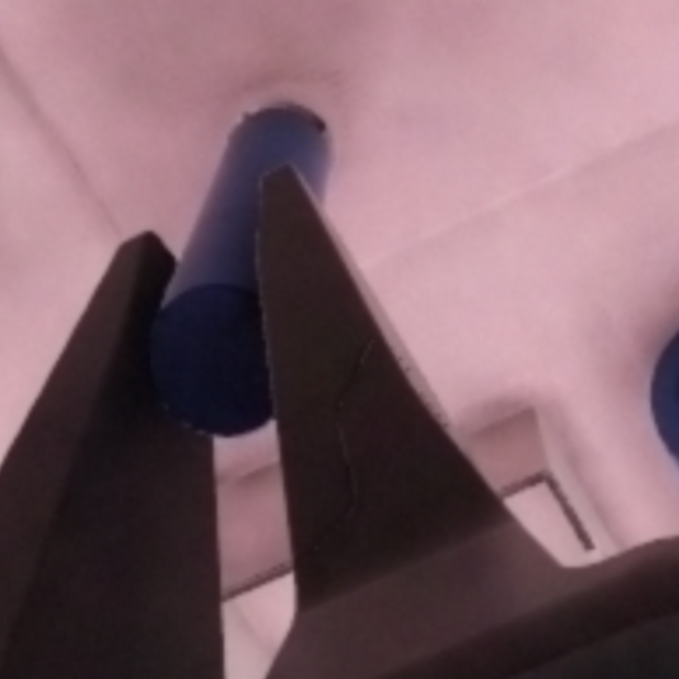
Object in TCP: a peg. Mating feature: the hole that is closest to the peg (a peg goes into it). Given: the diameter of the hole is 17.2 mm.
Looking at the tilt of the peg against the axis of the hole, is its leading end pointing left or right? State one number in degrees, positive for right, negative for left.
+6
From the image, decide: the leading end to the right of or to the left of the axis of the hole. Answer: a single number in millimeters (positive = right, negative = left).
-0.4
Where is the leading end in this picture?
(277, 159)
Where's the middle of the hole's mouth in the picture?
(280, 152)
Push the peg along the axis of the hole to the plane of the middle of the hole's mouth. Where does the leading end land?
(279, 130)
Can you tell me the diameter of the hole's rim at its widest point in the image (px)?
108
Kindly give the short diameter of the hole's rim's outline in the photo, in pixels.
98
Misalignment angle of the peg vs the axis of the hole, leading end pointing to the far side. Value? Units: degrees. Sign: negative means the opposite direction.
+10
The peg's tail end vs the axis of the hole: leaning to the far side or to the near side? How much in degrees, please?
10 degrees to the near side
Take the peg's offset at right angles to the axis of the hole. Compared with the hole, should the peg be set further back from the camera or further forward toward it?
Further back
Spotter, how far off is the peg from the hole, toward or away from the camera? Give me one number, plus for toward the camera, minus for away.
+3.7 mm
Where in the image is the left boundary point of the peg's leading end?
(225, 154)
